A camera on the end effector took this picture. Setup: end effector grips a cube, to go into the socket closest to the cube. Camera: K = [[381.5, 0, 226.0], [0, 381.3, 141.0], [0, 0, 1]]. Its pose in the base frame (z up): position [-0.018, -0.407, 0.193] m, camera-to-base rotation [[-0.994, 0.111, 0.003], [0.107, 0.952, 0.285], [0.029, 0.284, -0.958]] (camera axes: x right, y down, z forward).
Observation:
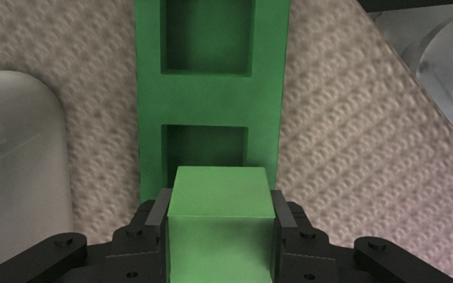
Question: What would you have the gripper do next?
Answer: Tilt the cube's tail end 7° closer to the camera, pivoting on its leading end. Move the cube 7.7 mm left and 13.1 mm closer to the camera. Then guide it straight in.

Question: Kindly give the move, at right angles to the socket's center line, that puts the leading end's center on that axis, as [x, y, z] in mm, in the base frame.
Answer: [5.8, -14.0, 0.0]

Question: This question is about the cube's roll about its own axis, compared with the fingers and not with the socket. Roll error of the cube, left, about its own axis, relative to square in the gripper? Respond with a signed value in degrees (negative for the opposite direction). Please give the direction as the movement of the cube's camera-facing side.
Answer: 0

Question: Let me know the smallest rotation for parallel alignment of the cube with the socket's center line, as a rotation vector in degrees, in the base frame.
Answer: [7, -2, 0]

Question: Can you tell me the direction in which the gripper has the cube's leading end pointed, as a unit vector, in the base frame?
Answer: [-0.03, -0.13, -0.99]
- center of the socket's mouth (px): (204, 166)
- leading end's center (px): (220, 202)
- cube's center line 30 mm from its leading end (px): (220, 248)
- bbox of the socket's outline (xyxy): [161, 124, 248, 206]
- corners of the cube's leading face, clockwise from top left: (177, 165), (265, 166), (260, 237), (180, 236)
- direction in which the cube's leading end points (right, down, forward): [-0.01, -0.41, 0.91]
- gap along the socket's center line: 9.1 mm
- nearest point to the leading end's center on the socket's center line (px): (203, 174)
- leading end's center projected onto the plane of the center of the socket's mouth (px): (220, 194)
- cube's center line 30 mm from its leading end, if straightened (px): (222, 239)
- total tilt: 8°
